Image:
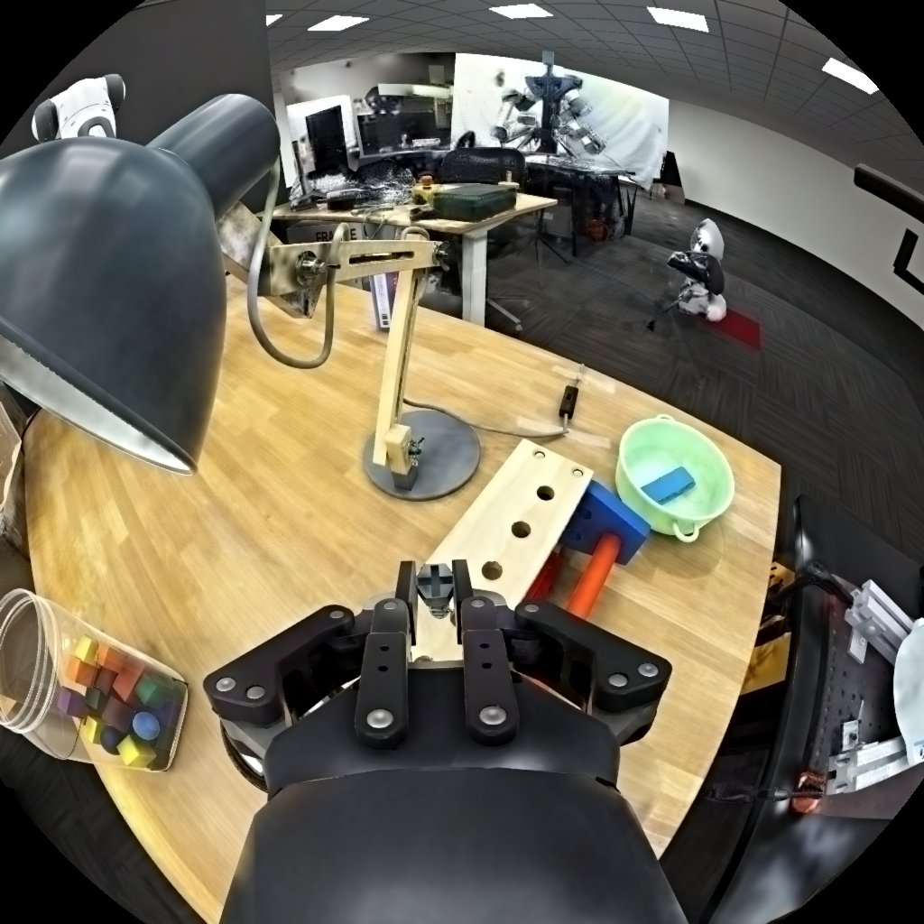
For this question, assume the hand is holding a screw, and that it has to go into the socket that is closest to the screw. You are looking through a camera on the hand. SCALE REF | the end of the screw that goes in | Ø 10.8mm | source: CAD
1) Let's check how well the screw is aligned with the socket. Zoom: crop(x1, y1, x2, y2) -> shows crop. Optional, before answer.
crop(390, 570, 490, 670)
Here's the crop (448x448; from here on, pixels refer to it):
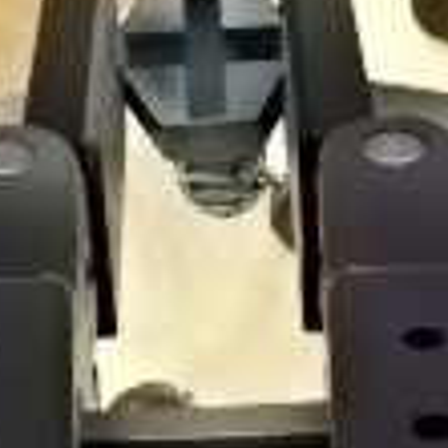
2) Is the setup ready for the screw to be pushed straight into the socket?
No. Shift the screw 12.3 mm right and 6.5 mm farther from the camera. Then slide it straight in.
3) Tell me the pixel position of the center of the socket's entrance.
(318, 210)
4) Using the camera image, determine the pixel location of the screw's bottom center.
(225, 192)
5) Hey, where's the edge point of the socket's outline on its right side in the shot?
(368, 205)
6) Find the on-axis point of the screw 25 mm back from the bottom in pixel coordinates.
(215, 130)
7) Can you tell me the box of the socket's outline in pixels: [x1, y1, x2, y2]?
[269, 164, 368, 256]
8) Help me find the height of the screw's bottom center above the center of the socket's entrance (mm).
32.6
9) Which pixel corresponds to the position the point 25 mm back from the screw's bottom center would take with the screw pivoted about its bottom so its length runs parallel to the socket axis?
(212, 125)
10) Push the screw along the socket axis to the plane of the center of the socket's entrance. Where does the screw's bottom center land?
(237, 260)
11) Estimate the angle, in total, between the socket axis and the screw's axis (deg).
2
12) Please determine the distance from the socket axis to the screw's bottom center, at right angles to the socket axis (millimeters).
14.0
